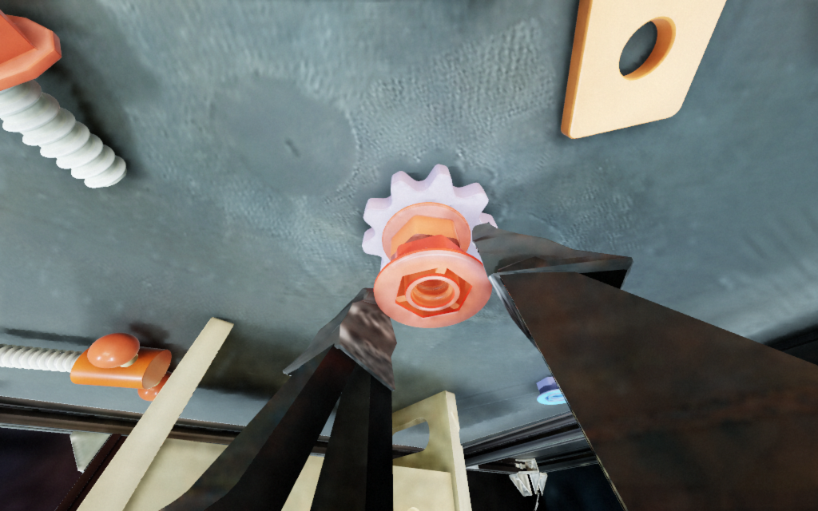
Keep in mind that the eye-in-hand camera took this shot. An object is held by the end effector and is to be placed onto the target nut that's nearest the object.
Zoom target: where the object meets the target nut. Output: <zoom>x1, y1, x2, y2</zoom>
<zoom>350, 190, 490, 330</zoom>
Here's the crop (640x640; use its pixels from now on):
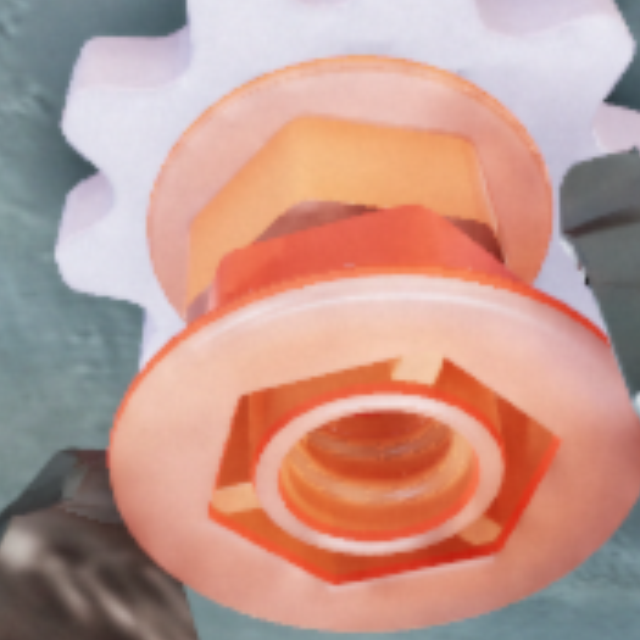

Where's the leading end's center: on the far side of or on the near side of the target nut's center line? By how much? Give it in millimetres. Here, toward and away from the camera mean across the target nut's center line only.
Near side, 2.4 mm

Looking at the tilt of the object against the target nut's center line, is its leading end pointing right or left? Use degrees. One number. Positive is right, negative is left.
0.3

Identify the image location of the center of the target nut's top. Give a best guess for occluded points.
[358, 332]

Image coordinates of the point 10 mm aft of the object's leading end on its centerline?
[375, 454]

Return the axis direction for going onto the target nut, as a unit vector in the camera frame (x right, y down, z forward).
[-0.01, -0.66, 0.75]

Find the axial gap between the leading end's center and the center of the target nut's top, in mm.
4.4 mm

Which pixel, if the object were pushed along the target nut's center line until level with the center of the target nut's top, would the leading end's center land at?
[360, 309]

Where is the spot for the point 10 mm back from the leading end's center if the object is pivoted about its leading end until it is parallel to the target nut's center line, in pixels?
[376, 454]

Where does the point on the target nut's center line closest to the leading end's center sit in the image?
[363, 372]
